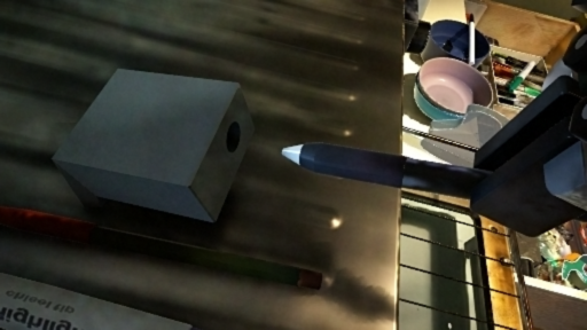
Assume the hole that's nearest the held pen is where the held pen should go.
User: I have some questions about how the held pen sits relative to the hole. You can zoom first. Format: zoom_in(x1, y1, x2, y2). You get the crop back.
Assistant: zoom_in(180, 10, 390, 220)
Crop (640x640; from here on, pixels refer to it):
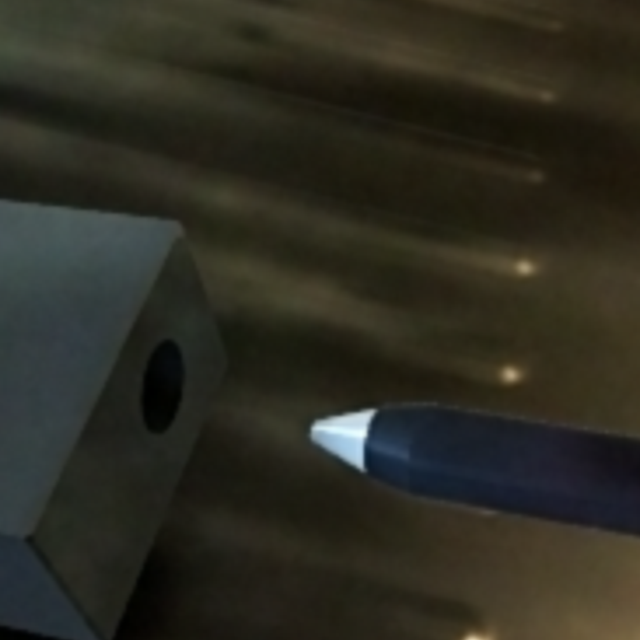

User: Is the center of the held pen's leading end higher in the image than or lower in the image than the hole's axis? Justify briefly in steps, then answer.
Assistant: Leading end at (313, 431), hole at (163, 387)
Gap along the axis ≈ 20.1 mm
Pushed straight in, it lands at (162, 406)
Its miss has a component of 18.8 px down in the image
Scale that way ≈ 7.96 px/mm
Offset = 18.8 / 7.96 = 2.4 mm
So: lower

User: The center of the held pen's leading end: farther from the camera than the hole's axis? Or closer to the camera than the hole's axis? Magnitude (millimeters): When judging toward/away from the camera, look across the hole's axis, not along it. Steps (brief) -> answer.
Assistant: Leading end at (313, 431), hole at (163, 387)
Gap along the axis ≈ 20.1 mm
Pushed straight in, it lands at (162, 406)
Its miss has a component of 2.1 px farther from the camera
Scale that way ≈ 3.33 px/mm
Offset = 2.1 / 3.33 = 0.6 mm
So: farther, 0.6 mm

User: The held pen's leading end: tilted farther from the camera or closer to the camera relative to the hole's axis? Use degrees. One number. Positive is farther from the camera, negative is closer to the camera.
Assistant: 4

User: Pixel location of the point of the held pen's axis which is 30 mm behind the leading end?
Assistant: (558, 473)

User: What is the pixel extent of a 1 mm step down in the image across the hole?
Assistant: 8.0

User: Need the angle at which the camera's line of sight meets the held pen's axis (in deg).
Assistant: 69°

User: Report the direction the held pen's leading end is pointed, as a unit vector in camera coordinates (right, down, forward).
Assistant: [-0.93, -0.17, 0.33]

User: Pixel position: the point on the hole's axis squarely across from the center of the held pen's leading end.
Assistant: (315, 411)

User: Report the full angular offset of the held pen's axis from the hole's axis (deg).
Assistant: 4°
